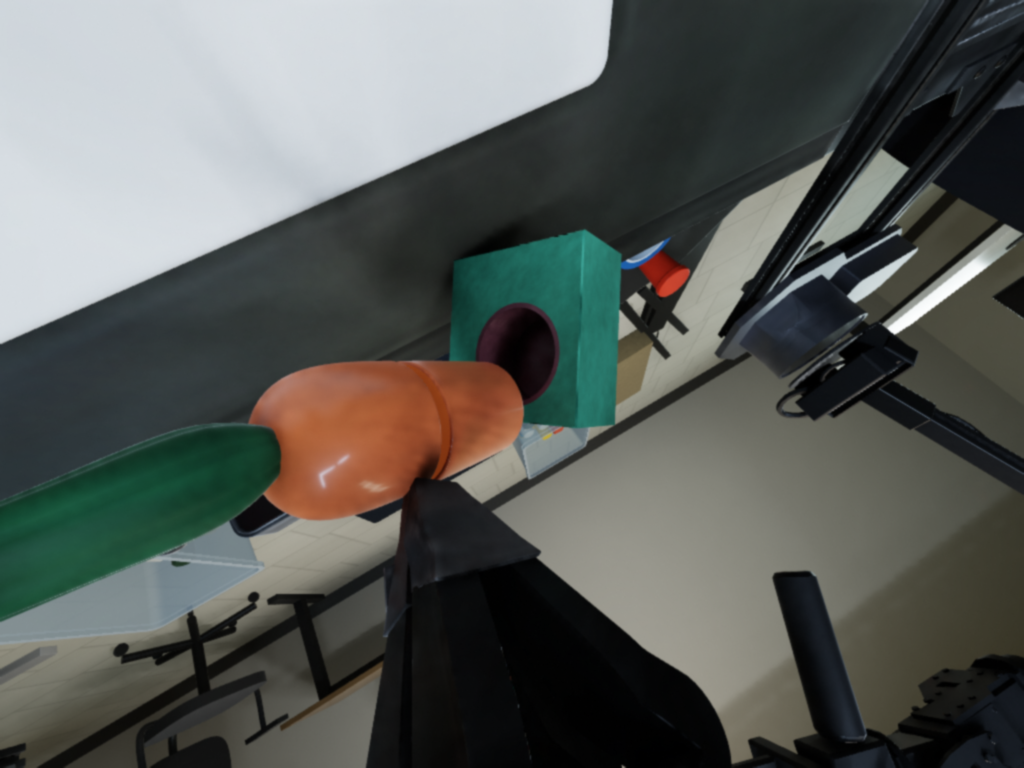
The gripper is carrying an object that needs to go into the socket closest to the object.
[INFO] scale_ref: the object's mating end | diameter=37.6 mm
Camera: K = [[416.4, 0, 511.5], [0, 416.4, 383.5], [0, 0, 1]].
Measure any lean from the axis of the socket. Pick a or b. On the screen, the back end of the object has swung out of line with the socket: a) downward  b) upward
a
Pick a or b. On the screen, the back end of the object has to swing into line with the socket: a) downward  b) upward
b
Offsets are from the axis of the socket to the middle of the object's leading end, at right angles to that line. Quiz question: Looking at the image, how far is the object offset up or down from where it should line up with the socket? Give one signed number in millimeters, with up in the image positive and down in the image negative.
-21.3 mm
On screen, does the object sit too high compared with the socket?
No
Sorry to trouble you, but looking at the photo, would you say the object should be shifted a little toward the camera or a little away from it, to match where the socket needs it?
away
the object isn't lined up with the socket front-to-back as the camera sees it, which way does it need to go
back, away from the camera
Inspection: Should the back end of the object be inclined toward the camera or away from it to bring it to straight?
The back end should be inclined 4° away from the camera.
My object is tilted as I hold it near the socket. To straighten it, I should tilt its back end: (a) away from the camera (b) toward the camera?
a
